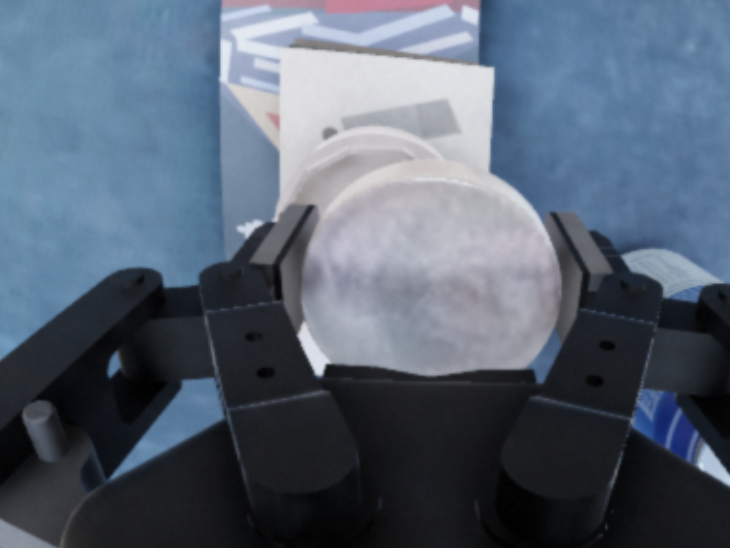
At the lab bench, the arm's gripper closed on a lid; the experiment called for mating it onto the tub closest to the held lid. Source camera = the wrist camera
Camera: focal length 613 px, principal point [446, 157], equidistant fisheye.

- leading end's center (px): [430, 276]
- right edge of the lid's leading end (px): [552, 267]
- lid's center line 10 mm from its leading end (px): [430, 296]
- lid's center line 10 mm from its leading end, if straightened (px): [433, 290]
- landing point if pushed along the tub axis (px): [424, 253]
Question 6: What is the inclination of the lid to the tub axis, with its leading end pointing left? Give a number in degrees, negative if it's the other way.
-6
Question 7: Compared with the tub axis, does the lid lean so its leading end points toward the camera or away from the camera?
toward
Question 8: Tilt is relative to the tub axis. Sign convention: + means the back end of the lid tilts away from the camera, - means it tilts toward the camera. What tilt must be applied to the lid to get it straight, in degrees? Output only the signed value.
-8
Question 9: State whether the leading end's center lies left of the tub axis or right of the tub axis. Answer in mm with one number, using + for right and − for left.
13
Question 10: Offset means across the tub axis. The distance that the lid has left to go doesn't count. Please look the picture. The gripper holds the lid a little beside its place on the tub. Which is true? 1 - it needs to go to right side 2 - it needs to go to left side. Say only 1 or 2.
2
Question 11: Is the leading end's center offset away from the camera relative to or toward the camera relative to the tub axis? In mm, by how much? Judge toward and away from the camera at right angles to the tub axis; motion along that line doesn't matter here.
4 mm away
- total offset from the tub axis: 14 mm
